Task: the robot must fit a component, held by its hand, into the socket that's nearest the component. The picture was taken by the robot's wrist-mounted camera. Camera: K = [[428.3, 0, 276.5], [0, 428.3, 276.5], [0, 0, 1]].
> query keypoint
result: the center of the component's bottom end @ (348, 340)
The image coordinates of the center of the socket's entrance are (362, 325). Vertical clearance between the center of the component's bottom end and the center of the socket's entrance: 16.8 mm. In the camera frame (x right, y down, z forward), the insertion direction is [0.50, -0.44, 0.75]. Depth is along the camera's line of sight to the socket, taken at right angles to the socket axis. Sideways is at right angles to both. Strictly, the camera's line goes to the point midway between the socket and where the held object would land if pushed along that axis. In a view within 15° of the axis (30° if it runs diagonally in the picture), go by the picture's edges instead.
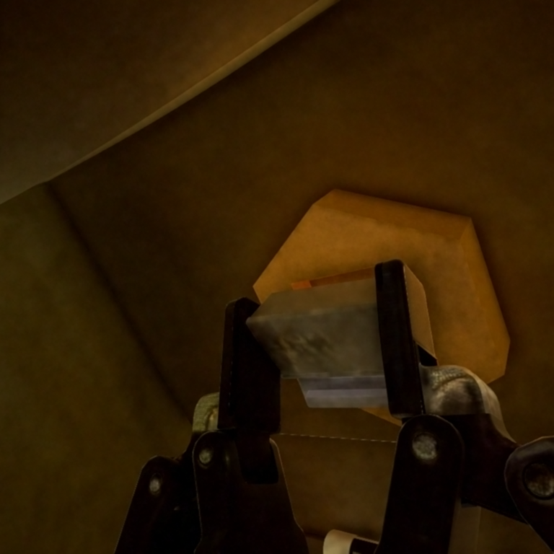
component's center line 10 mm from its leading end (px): (340, 358)
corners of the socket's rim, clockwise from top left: (290, 283), (400, 260), (442, 372), (332, 377)
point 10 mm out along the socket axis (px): (351, 341)
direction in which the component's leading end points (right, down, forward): [0.39, -0.43, 0.82]
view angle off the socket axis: 39 degrees
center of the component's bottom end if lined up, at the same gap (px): (344, 352)
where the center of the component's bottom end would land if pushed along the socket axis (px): (366, 314)

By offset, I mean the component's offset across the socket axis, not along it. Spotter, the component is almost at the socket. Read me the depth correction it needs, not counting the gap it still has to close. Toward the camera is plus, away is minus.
-5.4 mm

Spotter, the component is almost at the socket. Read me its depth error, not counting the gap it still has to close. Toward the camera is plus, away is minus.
+5.4 mm

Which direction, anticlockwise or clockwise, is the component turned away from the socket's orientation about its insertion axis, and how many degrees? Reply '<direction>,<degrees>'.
clockwise,6

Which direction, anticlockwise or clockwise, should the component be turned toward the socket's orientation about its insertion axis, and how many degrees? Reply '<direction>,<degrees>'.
anticlockwise,6

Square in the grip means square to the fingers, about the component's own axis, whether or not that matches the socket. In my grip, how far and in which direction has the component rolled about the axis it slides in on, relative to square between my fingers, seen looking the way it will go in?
6° clockwise

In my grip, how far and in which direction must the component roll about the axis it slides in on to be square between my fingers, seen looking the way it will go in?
6° counterclockwise

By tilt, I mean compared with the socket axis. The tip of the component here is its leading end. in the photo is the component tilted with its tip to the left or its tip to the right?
left

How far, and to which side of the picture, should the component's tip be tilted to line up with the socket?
6° to the right

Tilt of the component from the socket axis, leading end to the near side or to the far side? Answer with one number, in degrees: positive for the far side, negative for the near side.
5

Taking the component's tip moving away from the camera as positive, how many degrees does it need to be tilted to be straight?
-5°

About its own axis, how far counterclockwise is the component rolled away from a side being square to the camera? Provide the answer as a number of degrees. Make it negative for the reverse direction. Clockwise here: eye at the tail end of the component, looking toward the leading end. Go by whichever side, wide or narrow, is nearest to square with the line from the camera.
36
